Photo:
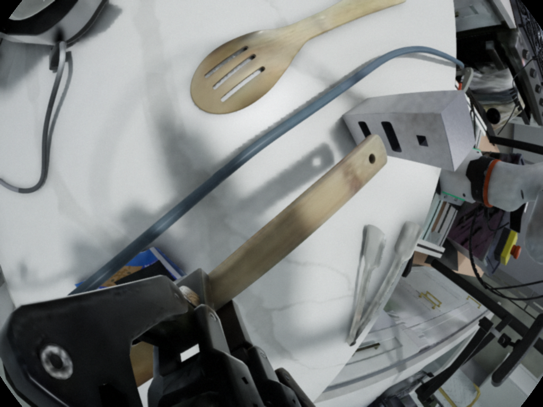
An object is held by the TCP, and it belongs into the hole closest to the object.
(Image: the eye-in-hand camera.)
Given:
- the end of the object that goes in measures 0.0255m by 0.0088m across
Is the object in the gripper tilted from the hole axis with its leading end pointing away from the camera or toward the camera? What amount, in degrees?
away, 12.4°

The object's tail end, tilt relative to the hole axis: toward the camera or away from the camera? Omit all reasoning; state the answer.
toward
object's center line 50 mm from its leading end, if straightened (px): x=334, y=183
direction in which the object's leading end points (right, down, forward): [0.76, -0.61, 0.23]
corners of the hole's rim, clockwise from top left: x=380, y=121, x=390, y=121, x=402, y=152, x=392, y=151
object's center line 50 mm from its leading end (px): x=341, y=182
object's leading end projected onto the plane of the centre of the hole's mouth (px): x=392, y=136
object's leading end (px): x=381, y=145
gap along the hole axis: 14.8 mm
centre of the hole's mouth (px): x=391, y=137

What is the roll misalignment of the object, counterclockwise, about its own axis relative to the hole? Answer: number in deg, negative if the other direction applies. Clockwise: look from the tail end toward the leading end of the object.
1.5
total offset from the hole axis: 1.6 mm
